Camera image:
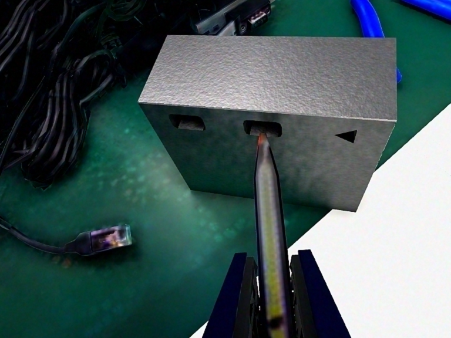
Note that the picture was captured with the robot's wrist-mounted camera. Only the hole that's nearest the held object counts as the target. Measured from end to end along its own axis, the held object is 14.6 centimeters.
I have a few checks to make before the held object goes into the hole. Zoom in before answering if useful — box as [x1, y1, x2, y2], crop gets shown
[210, 90, 330, 210]
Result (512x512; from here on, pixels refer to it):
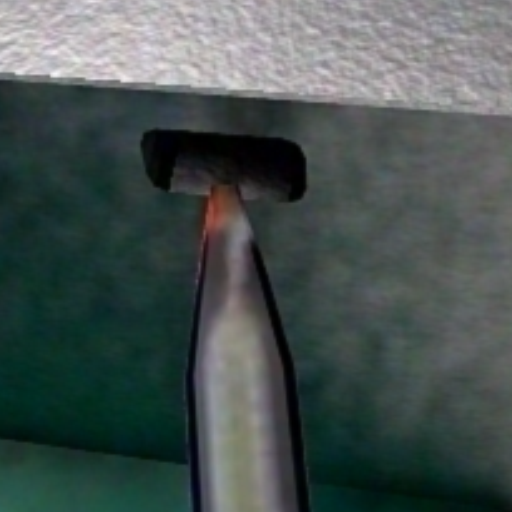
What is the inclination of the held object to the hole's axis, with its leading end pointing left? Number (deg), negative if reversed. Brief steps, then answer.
Leading end at (224, 187)
30 mm back along its center line: (248, 483)
If it were straight, that would be at (162, 475)
The difference has a component of 85.5 px right
At about 11.92 px/mm, that's 85.5 / 11.92 = 7.2 mm
Its back end leans asin(7.2 / 30) = 14° that way, so its leading end points left
Final answer: 14
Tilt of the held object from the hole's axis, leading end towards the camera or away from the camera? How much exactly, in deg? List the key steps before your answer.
If it were straight, the held object would be seen about 56° from end-on
It's seen about 56° from end-on
Its back end leans 56 - 56 = 0°
Final answer: 0°
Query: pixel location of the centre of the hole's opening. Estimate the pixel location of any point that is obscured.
(223, 166)
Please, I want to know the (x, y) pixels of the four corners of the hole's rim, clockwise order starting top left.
(136, 126), (305, 140), (307, 204), (149, 190)
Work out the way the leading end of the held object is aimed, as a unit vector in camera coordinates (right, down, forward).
[-0.01, -0.88, 0.47]
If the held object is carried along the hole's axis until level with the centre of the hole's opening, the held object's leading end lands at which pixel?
(228, 167)
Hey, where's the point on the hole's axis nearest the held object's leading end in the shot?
(219, 186)
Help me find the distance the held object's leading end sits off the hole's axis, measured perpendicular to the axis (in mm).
0.5 mm
